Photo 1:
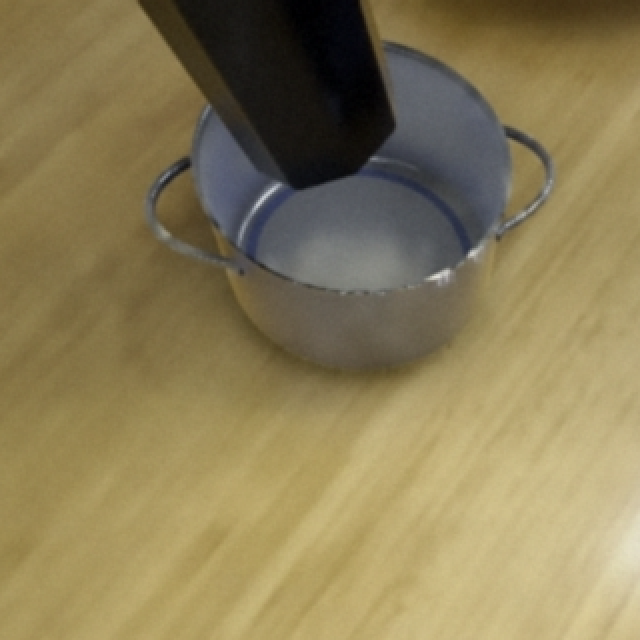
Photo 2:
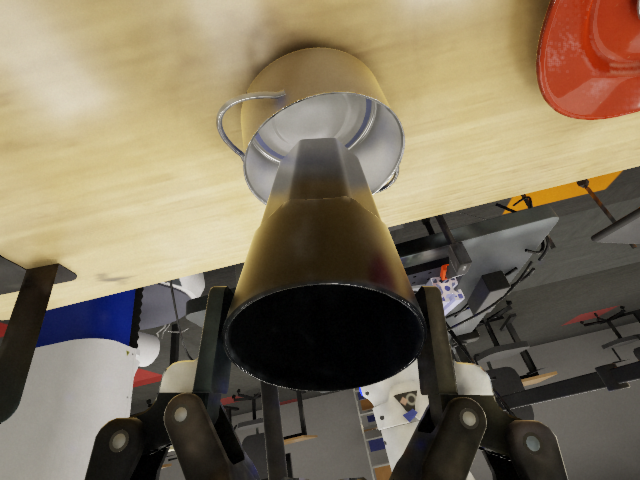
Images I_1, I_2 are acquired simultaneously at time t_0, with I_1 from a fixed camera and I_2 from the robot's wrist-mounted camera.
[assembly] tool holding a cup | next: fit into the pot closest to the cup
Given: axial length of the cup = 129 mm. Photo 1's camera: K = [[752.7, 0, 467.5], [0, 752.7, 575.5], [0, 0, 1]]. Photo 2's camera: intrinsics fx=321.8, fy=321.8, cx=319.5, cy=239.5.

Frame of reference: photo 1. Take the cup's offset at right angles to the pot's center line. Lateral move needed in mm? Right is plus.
9.8 mm
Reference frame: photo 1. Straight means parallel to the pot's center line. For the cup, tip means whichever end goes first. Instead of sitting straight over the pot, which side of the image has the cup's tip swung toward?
Right
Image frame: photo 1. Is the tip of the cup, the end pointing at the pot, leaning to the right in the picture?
Yes
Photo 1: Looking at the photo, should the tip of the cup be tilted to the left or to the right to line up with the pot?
To the left.
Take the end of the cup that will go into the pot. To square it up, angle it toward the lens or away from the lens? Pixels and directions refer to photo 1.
Away from the lens
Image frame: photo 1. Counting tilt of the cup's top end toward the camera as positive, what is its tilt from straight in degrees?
-5°
